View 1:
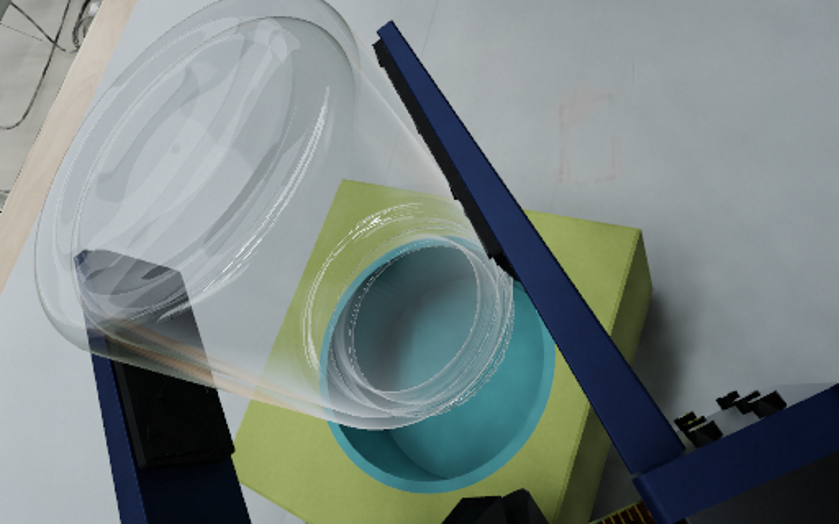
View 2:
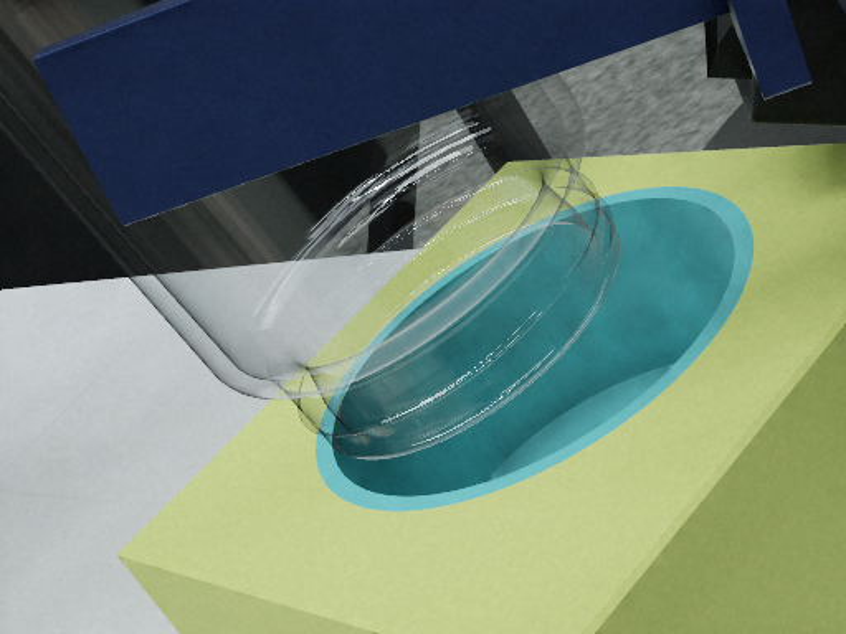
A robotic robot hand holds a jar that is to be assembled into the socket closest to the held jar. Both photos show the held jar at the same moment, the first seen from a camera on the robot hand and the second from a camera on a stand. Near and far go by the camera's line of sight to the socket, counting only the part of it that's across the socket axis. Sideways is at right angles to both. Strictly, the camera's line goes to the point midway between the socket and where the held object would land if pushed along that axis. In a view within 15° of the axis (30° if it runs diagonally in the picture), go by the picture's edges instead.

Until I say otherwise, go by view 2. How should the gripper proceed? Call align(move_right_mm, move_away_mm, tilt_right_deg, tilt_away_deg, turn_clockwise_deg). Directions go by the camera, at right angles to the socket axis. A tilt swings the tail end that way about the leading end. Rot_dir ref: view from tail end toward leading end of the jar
align(7.4, -6.8, 5, -1, 0)

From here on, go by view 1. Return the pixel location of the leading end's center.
[425, 322]

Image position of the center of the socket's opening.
[426, 354]

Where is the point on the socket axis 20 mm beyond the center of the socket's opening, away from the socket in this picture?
[398, 341]

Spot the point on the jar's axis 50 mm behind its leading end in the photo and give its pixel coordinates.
[337, 260]

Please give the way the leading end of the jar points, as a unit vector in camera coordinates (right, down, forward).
[0.45, 0.40, 0.80]

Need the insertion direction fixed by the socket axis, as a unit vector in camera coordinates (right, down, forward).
[0.42, 0.33, 0.84]

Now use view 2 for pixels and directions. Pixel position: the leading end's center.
[471, 334]

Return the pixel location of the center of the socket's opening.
[526, 338]

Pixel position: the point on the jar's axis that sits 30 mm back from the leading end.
[368, 203]

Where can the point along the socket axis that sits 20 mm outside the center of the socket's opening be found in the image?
[467, 245]

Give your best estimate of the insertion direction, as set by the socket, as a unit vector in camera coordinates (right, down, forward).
[0.50, 0.76, 0.41]

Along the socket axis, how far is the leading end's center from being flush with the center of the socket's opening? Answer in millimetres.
2.8 mm

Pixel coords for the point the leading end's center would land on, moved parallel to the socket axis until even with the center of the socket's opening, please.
[479, 346]

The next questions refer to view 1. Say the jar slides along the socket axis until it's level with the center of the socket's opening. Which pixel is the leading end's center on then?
[428, 324]

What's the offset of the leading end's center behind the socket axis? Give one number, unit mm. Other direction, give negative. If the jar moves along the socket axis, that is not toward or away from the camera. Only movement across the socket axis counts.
+4.4

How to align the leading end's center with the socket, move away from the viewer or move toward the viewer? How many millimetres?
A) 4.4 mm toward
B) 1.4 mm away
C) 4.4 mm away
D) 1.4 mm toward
A
